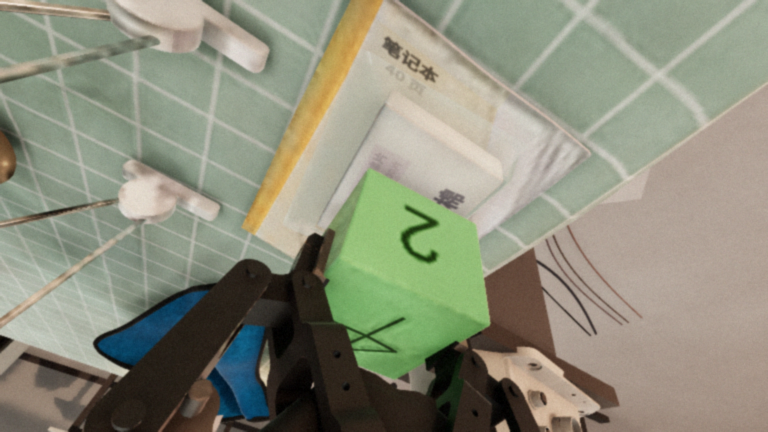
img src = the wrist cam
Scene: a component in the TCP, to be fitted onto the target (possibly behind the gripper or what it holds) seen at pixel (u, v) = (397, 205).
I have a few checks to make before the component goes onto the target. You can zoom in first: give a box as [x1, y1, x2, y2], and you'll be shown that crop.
[240, 0, 600, 360]
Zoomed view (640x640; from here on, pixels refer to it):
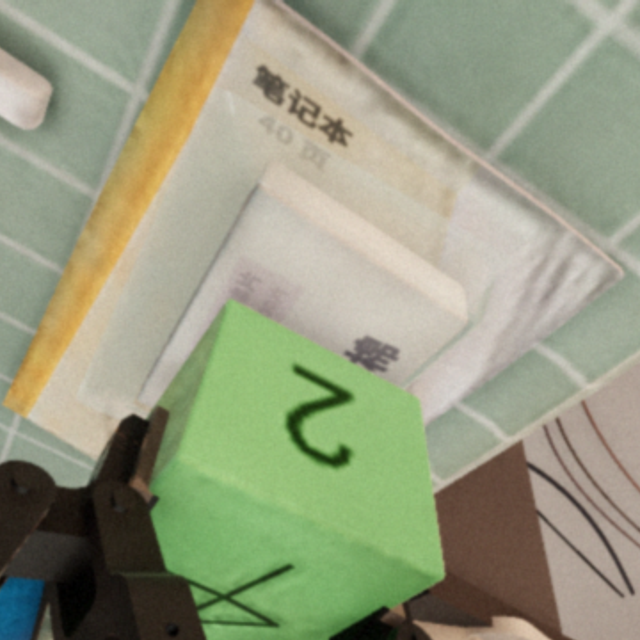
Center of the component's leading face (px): (267, 417)

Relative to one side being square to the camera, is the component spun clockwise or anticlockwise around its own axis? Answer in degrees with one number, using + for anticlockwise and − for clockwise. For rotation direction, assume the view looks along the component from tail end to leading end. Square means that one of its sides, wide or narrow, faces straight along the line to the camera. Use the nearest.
-25

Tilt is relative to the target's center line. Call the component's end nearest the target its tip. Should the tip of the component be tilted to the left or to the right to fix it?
The tip should be tilted to the right.

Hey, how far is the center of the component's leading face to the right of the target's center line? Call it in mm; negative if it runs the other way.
-0.3
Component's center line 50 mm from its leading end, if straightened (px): (236, 550)

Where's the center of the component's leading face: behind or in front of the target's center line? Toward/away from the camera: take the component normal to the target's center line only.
Behind

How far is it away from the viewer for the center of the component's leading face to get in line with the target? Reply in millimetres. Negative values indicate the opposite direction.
-11.8
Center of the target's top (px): (280, 365)

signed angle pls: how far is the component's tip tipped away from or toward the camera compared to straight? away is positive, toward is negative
+5°

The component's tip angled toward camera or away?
away
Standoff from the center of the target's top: 13.9 mm
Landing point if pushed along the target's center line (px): (273, 389)

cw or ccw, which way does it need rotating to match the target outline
ccw

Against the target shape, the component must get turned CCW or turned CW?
CCW
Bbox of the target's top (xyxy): [122, 165, 494, 488]
